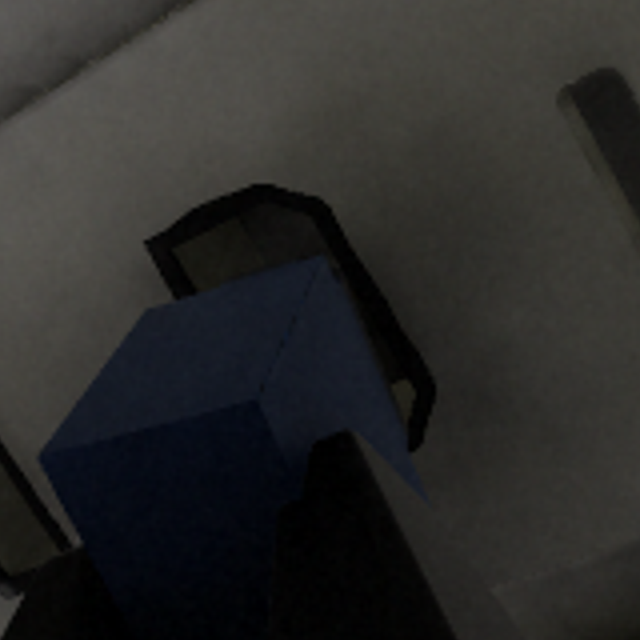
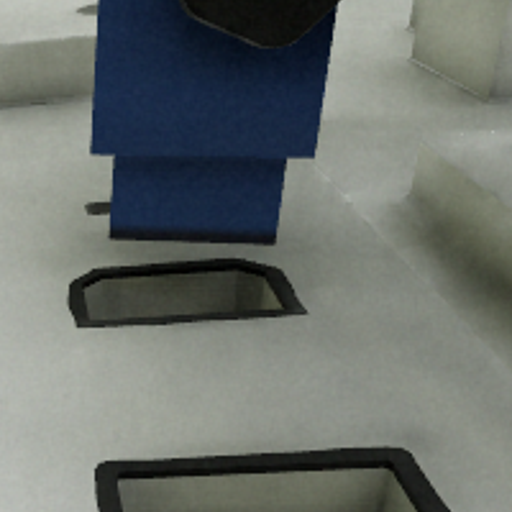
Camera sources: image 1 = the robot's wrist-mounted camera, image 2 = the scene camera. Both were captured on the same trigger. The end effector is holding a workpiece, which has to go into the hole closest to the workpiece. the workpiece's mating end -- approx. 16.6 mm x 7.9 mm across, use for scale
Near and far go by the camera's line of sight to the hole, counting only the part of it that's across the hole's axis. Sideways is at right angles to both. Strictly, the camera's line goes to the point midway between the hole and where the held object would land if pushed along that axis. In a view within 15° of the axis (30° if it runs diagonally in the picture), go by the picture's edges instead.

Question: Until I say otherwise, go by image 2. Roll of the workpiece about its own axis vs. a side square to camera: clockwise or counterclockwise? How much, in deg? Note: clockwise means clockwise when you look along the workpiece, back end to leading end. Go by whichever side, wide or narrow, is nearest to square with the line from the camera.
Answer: 1.7° counterclockwise
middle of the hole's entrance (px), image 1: (298, 336)
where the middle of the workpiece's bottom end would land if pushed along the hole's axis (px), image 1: (345, 338)

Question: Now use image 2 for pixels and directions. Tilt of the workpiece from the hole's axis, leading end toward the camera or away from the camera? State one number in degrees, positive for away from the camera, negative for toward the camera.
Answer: -9.0

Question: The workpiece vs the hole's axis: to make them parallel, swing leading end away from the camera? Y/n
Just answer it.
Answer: yes
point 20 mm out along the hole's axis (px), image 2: (187, 97)
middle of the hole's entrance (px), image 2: (177, 290)
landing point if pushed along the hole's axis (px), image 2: (187, 277)
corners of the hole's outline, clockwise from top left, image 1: (166, 251), (293, 185), (434, 420), (302, 470)
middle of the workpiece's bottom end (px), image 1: (322, 368)
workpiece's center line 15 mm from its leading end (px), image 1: (278, 484)
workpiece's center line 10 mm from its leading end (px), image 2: (199, 136)

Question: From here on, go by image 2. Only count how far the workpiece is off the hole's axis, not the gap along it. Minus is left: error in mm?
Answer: 0.9 mm

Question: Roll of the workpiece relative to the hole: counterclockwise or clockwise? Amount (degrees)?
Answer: 9.8° clockwise

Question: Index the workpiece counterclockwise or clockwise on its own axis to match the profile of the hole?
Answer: counterclockwise
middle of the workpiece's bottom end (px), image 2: (189, 233)
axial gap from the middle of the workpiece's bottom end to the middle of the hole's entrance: 5.0 mm
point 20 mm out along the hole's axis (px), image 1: (181, 476)

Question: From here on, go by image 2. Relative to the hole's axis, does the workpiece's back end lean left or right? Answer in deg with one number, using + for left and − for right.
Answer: -2.5

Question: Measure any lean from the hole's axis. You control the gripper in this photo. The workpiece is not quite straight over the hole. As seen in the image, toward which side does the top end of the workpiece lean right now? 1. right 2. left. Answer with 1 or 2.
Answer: 1

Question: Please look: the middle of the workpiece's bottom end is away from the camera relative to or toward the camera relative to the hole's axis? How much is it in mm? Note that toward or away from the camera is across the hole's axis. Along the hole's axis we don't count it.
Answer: 3.5 mm away

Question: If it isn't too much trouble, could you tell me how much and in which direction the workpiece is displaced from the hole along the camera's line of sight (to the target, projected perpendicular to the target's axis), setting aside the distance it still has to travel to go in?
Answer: 3.5 mm away from the camera
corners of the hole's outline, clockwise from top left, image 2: (79, 274), (260, 262), (288, 308), (88, 321)

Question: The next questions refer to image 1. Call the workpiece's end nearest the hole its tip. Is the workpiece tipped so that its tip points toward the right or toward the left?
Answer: Its tip points toward the left.

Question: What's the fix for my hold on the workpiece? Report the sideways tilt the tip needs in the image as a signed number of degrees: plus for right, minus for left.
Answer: 7.3°
